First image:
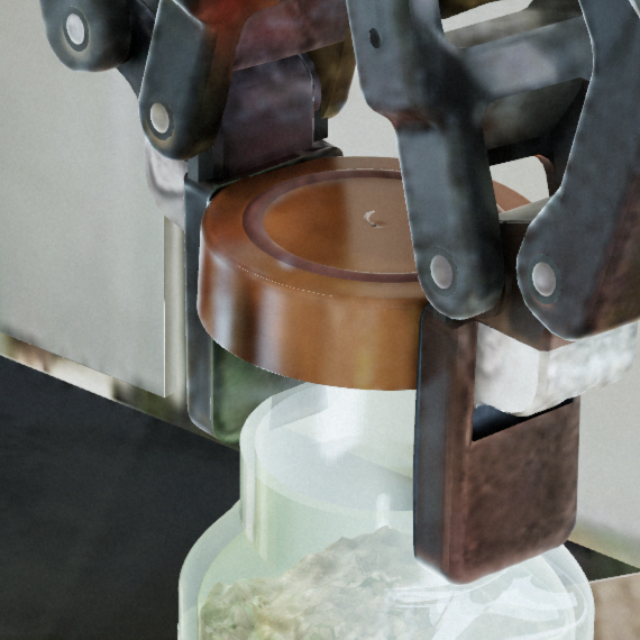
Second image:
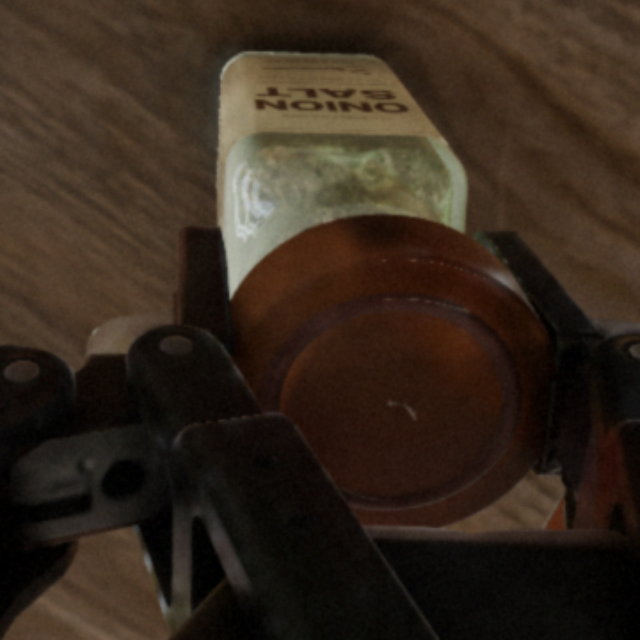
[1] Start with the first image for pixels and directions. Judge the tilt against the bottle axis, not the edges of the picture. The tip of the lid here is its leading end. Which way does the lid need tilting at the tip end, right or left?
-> Right

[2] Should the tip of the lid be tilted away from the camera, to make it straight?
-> Yes

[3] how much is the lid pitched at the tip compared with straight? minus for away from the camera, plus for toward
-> +4°

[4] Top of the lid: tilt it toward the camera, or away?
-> Toward

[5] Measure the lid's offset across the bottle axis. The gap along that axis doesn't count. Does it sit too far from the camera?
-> No.

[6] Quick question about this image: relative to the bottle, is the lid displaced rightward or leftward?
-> It's displaced leftward.

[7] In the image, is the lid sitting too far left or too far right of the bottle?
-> Left

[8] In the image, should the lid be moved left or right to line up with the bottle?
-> Right
